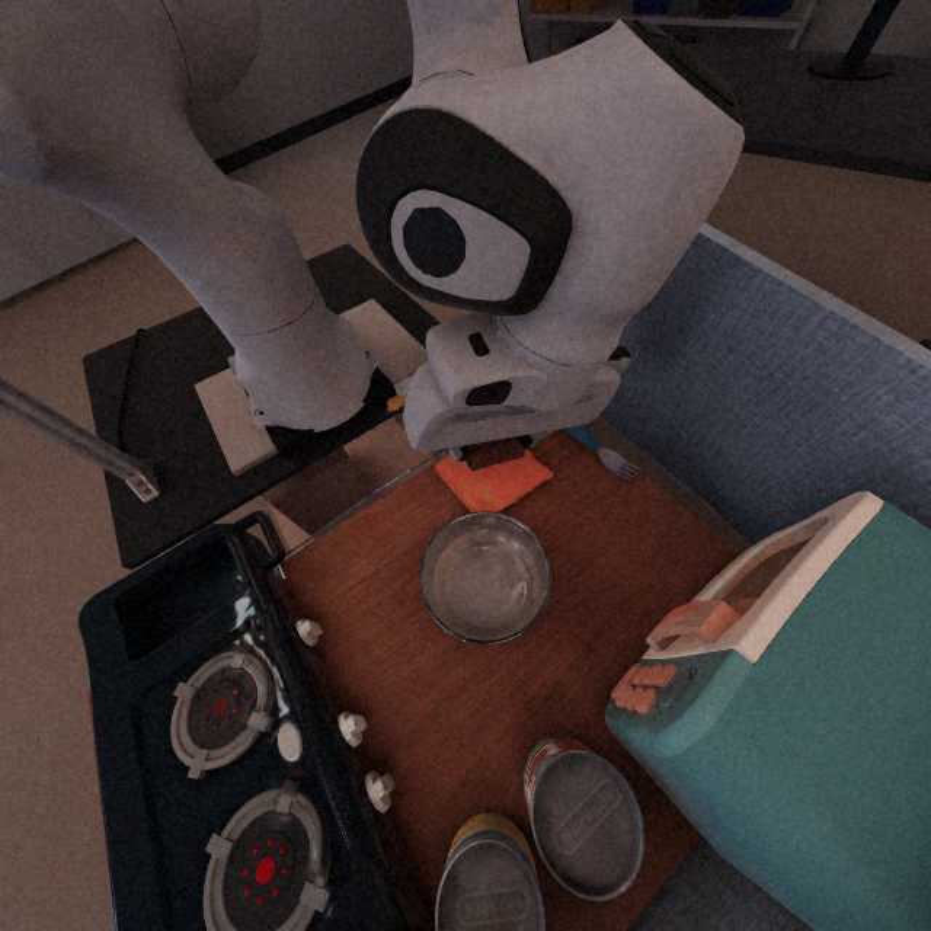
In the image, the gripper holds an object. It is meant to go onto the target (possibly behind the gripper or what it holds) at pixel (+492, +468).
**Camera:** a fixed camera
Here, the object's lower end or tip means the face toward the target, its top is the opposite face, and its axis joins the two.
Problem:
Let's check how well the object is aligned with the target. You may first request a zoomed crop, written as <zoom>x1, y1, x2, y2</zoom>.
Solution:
<zoom>400, 370, 610, 580</zoom>
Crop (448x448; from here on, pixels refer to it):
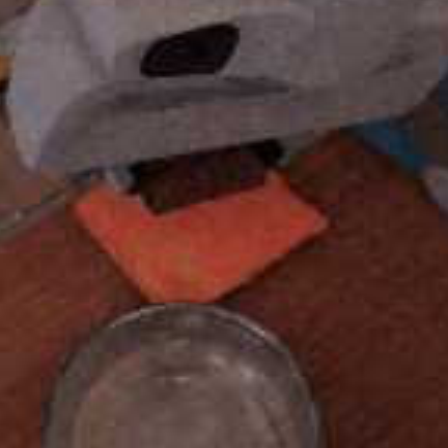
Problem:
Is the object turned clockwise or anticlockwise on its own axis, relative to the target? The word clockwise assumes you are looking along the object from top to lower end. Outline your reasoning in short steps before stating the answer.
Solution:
Across its lower end, its midline runs from (137, 191) to (251, 162)
Matched to the target, that would run from (144, 201) to (243, 153)
So it's rolled about 12° clockwise
Answer: clockwise
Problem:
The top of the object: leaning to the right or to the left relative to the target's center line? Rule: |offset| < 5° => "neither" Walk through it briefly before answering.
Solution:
Lower end at (196, 176)
10 mm back along its center line: (200, 163)
If it were straight, that would be at (196, 165)
The difference has a component of 4.9 px to the right
At about 1.98 px/mm, that's 4.9 / 1.98 = 2.5 mm
Its top leans asin(2.5 / 10) = 14° that way, so its lower end points to the left
Answer: right
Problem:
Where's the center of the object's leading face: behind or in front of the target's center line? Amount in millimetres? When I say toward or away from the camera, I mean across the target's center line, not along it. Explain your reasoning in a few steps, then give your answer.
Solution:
Lower end at (196, 176), target at (197, 210)
Gap along the axis ≈ 38.8 mm
Pushed straight on, it lands at (197, 213)
Its miss has a component of 3.5 px toward the viewer
Scale that way ≈ 1.52 px/mm
Offset = 3.5 / 1.52 = 2.3 mm
Answer: 2.3 mm in front
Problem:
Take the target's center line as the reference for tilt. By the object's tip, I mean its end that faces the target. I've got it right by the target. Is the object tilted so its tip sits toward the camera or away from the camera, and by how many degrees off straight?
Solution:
Tip toward the camera, 8°
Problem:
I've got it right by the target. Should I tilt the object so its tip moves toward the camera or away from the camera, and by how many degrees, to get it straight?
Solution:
Tip away from the camera, 8°
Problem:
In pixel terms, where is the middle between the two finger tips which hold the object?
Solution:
(195, 172)
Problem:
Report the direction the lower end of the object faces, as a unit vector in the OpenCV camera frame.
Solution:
[-0.17, 0.61, 0.77]
